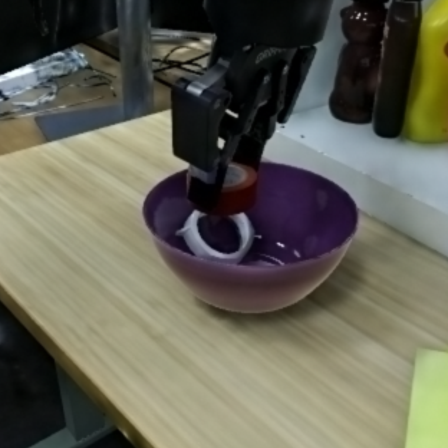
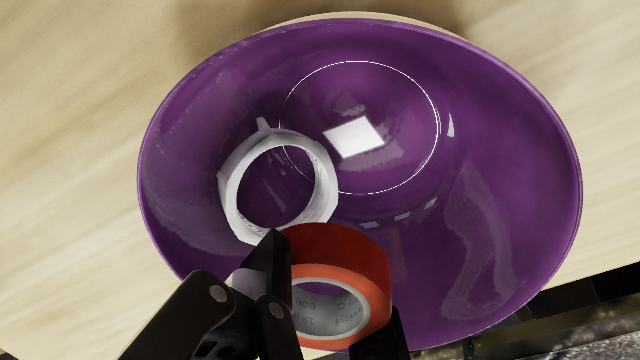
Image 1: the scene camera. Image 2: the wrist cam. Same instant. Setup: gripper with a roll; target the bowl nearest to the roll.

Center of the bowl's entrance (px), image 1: (250, 205)
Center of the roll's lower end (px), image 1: (222, 198)
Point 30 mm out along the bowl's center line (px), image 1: (252, 168)
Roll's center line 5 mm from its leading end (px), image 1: (222, 192)
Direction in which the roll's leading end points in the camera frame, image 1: [-0.01, 0.87, 0.50]
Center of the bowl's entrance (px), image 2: (350, 230)
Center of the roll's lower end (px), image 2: (323, 268)
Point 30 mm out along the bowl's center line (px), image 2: (345, 297)
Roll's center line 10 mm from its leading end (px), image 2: (321, 289)
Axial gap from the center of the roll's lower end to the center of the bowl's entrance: 1.7 mm
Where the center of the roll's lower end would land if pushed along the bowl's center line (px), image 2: (323, 265)
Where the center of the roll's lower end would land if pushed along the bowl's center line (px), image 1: (222, 200)
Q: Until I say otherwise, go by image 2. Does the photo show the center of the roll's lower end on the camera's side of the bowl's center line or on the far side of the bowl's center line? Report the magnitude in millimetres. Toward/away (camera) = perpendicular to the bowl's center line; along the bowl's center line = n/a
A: 20.0 mm to the far side
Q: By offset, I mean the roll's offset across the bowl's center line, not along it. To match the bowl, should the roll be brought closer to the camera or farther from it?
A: Closer
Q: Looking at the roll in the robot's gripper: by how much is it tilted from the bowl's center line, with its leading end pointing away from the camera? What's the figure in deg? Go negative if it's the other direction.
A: -1
